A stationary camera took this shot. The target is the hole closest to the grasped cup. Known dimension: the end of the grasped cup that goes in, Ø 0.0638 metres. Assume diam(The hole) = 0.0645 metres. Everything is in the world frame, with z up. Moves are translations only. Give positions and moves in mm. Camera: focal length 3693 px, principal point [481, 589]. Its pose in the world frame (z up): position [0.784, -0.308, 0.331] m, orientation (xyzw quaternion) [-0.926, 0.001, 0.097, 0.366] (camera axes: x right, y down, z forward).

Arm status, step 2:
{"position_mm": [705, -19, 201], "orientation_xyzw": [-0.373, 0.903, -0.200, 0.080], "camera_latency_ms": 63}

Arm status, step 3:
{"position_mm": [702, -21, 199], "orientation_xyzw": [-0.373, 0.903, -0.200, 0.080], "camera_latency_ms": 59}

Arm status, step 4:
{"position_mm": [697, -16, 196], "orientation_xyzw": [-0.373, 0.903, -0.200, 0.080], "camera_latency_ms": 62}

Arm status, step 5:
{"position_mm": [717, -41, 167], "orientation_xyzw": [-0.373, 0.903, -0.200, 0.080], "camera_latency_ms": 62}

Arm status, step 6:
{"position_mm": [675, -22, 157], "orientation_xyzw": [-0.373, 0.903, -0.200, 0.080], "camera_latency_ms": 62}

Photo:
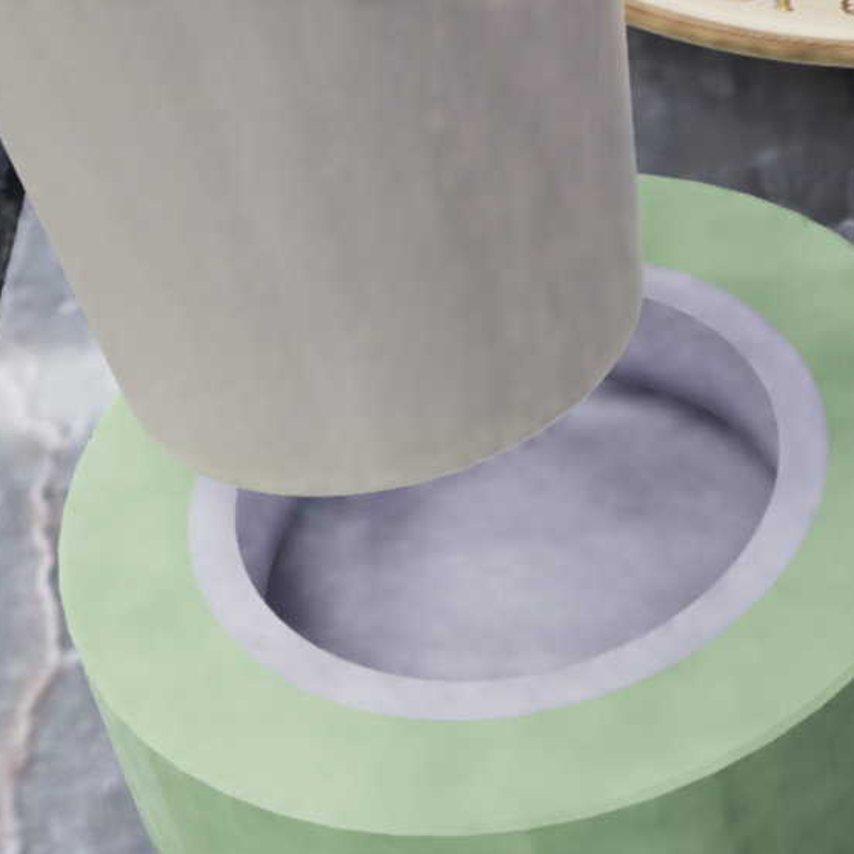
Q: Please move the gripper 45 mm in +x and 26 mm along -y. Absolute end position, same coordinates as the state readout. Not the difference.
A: [720, -48, 157]

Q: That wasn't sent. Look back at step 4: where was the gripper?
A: [697, -16, 196]

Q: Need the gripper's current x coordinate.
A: 675
